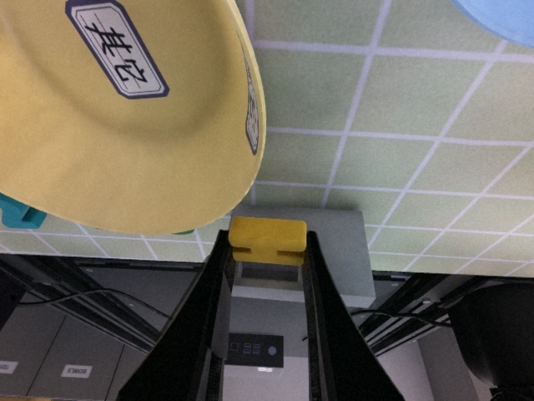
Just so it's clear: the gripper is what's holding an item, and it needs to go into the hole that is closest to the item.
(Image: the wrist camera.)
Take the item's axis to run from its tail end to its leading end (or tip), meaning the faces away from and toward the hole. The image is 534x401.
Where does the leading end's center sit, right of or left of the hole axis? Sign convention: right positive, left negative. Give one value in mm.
0.5
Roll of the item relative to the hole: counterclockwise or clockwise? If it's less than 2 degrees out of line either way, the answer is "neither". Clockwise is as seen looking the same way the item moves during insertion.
neither
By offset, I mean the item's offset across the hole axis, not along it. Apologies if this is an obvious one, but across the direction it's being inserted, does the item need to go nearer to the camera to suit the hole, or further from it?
further
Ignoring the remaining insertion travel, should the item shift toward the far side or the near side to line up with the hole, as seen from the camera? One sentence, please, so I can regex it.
It should shift toward the far side.
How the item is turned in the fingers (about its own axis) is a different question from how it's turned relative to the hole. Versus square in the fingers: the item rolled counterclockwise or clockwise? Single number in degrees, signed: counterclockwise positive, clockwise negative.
-4
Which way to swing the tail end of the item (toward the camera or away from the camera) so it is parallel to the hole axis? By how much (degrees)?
1 degree toward
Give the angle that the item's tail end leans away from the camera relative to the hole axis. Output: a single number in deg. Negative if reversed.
1
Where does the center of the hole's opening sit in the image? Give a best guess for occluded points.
(268, 269)
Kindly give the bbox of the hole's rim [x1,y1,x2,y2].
[236, 257, 299, 282]
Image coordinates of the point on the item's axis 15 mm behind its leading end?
(267, 237)
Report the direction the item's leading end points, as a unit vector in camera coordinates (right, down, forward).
[0.03, 0.64, 0.76]
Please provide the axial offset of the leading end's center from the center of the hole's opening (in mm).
22.3
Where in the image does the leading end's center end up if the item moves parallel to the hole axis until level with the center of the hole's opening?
(269, 272)
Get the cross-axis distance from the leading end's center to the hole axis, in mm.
1.9
